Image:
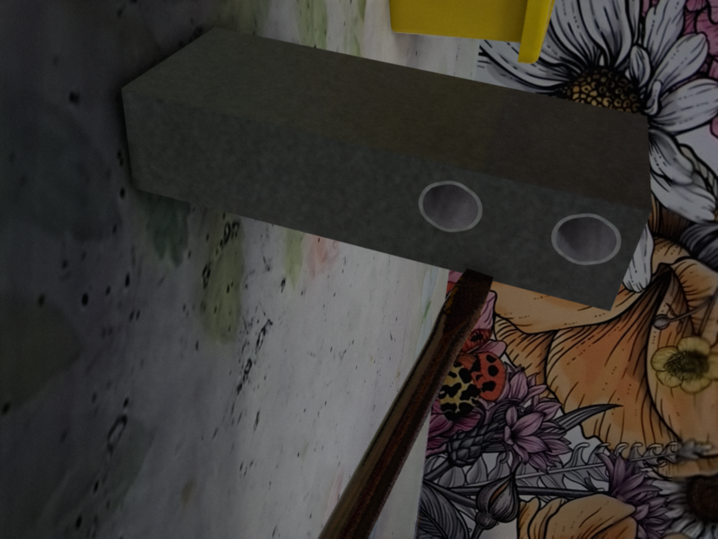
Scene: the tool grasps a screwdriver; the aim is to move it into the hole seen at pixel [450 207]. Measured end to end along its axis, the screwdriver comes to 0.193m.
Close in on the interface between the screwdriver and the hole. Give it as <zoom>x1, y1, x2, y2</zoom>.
<zoom>350, 130, 680, 460</zoom>
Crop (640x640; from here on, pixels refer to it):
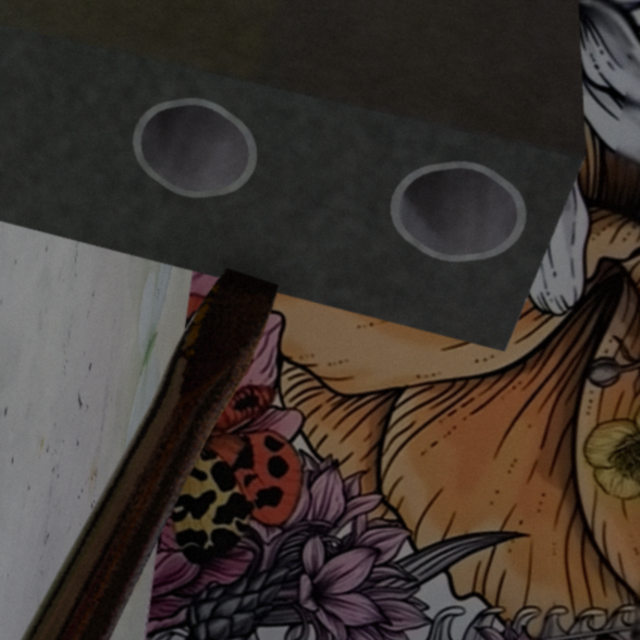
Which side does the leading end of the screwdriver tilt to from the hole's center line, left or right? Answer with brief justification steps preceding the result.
Leading end at [251, 279]
30 mm back along its center line: [137, 500]
If it were straight, that would be at [185, 511]
The difference has a component of 48.4 px left
At about 13.66 px/mm, that's 48.4 / 13.66 = 3.5 mm
Its back end leans asin(3.5 / 30) = 7° that way, so its leading end points right
Answer: right
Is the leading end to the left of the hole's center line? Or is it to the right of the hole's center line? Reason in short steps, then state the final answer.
Leading end at [251, 279], hole at [194, 149]
Gap along the axis ≈ 16.4 mm
Pushed straight in, it lands at [278, 186]
Its miss has a component of 91.9 px right
Scale that way ≈ 10.07 px/mm
Offset = 91.9 / 10.07 = 9.1 mm
Answer: right
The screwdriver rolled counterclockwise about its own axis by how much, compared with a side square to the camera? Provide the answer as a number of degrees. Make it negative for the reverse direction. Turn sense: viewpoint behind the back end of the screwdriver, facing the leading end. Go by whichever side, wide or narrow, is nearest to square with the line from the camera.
+11
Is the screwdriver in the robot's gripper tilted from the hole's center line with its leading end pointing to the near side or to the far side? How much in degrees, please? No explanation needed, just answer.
1° to the near side
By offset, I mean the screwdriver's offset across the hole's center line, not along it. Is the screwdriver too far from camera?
Yes
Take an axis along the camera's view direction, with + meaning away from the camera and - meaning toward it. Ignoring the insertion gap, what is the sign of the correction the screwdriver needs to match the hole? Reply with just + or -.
-
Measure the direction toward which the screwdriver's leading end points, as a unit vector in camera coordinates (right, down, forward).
[0.41, -0.54, 0.73]
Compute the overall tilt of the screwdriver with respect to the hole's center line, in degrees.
7
